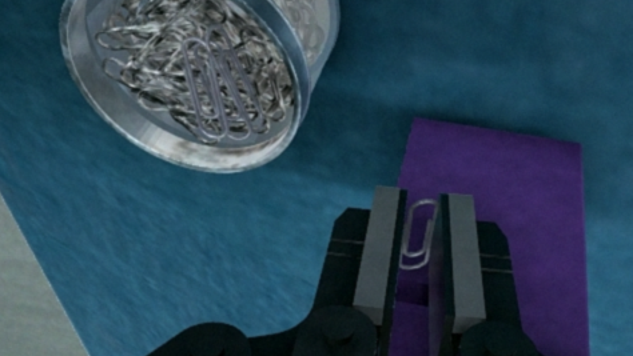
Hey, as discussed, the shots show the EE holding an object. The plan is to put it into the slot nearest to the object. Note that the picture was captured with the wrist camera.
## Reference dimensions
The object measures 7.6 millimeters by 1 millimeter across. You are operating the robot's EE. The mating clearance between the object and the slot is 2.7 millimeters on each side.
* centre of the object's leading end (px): [411, 268]
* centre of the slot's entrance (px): [418, 293]
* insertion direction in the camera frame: [-0.06, 0.68, 0.73]
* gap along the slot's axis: 0.9 mm
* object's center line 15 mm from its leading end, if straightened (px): [417, 226]
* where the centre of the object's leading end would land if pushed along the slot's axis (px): [411, 270]
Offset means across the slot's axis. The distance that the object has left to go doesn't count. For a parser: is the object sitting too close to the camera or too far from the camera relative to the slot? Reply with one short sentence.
It is too far from the camera.
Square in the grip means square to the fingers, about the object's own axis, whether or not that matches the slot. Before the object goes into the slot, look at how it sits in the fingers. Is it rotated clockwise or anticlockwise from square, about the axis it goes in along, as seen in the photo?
It's rotated anticlockwise from square.
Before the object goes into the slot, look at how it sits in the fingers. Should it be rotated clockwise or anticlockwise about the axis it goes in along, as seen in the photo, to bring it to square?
It should be rotated clockwise.
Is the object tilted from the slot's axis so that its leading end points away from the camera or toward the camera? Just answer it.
away
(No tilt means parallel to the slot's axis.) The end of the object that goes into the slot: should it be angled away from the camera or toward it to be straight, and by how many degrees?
Toward the camera, 10°
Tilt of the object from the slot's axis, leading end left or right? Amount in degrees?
1 degree left
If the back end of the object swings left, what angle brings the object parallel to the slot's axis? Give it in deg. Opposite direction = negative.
+1
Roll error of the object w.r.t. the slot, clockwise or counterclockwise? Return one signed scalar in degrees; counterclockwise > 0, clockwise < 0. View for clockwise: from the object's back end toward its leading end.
+20
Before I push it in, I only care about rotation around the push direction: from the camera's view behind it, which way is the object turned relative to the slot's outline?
Counterclockwise
